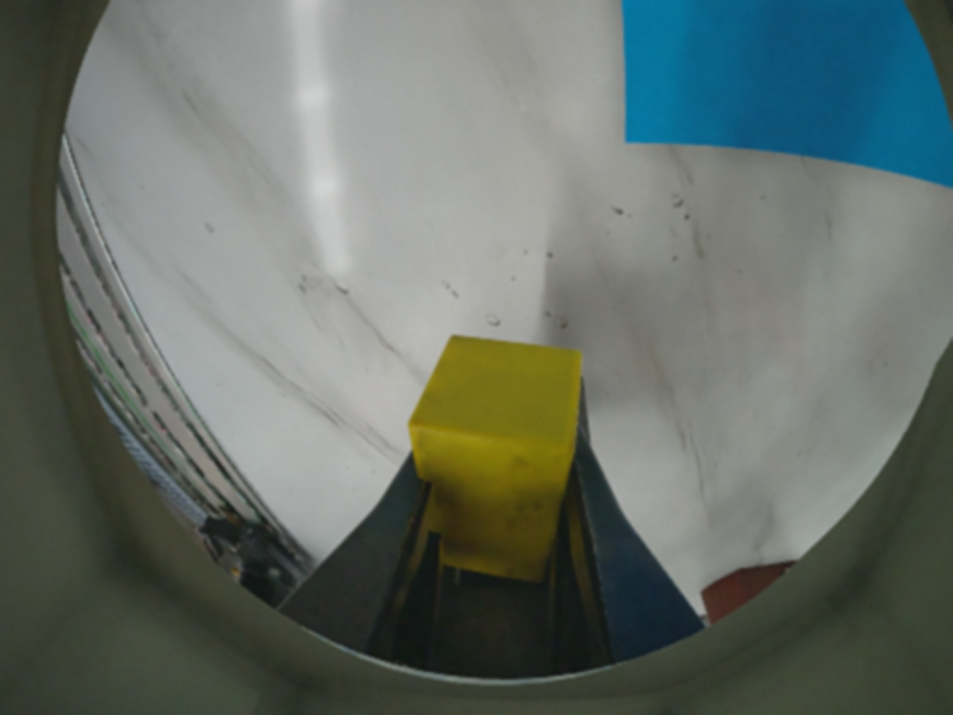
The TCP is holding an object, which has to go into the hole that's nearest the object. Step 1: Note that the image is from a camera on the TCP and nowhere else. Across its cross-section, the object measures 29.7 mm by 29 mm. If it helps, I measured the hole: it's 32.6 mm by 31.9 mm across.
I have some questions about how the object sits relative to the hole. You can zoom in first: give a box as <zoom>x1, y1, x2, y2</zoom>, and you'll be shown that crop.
<zoom>350, 300, 660, 610</zoom>
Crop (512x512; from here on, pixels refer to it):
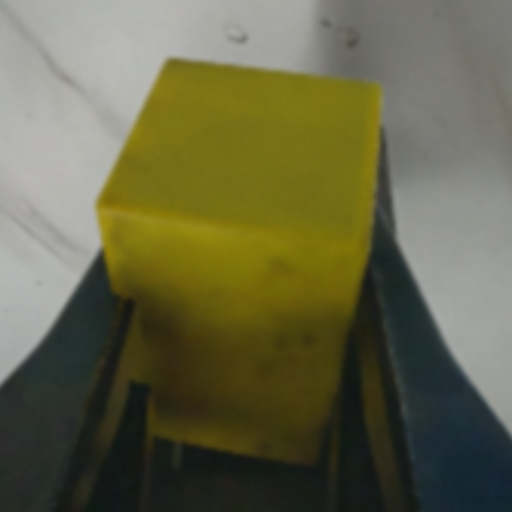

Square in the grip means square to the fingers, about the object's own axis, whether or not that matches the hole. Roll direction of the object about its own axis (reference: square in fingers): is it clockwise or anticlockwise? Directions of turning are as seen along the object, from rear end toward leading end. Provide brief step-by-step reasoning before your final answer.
Across its leading end, its midline runs from (163, 365) to (327, 394)
Square in the fingers, that would run from (161, 376) to (328, 383)
So it's rolled about 9° clockwise
Answer: Clockwise

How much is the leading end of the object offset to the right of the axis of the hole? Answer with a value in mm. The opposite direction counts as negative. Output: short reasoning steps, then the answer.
Leading end at (244, 381), hole at (267, 394)
Gap along the axis ≈ 6.9 mm
Pushed straight in, it lands at (244, 394)
Its miss has a component of 23.7 px to the left
Scale that way ≈ 5.4 px/mm
Offset = 23.7 / 5.4 = 4.4 mm
Answer: -4.4

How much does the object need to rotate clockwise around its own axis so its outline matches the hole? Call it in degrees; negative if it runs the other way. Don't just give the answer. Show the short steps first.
Across its leading end, its midline runs from (163, 365) to (327, 394)
Matched to the hole, that would run from (161, 376) to (328, 382)
So it's rolled about 9° clockwise
Answer: -9

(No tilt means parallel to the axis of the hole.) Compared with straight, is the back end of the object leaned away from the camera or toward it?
Away from the camera

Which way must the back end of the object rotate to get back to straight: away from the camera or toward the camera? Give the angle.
Toward the camera, 7°

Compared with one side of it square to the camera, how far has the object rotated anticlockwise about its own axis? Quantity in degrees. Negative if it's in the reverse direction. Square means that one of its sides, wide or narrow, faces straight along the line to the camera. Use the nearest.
-10

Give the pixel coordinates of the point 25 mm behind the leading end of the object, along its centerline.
(247, 300)

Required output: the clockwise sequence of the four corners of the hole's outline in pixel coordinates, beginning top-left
(187, 315), (352, 320), (357, 476), (172, 470)

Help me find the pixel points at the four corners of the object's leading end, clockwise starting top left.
(184, 302), (337, 328), (315, 468), (141, 434)

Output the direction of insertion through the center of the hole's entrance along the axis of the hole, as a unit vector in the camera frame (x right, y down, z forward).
[0.02, 0.70, 0.71]

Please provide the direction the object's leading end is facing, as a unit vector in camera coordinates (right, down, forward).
[0.02, 0.79, 0.61]

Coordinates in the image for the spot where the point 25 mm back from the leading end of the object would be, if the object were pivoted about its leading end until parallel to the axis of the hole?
(248, 319)

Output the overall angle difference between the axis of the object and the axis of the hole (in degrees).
7°
